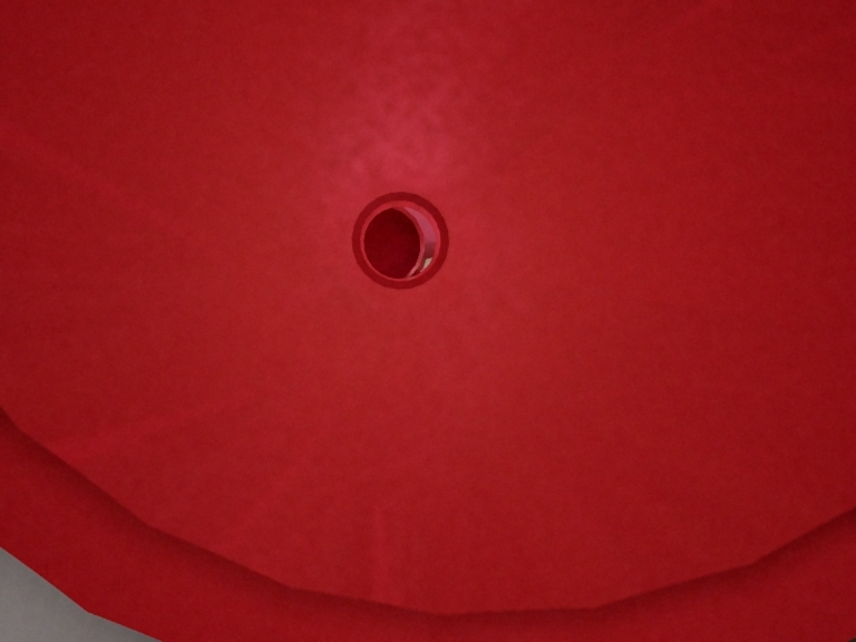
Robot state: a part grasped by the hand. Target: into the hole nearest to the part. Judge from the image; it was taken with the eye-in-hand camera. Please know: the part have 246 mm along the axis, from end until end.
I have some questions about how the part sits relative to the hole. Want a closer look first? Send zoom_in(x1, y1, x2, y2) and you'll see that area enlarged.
zoom_in(310, 140, 500, 330)
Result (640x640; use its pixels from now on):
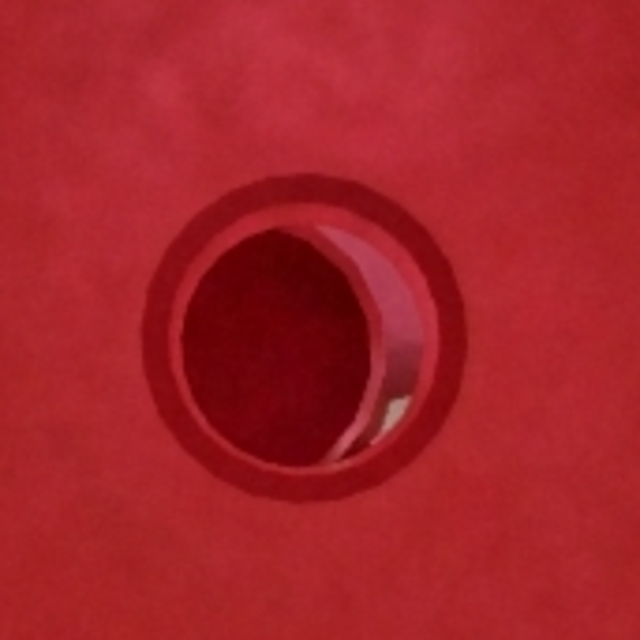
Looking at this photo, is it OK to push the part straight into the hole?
No. Shift the part 4 mm to the left. Then push it straight in.
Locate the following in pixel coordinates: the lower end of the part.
(302, 346)
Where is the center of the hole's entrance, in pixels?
(242, 351)
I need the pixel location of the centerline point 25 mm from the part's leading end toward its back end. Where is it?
(304, 339)
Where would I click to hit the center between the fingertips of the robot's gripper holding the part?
(318, 599)
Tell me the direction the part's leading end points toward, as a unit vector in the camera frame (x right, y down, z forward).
[-0.04, -0.07, 1.00]
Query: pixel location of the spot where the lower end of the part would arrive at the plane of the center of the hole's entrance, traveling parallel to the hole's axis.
(300, 346)
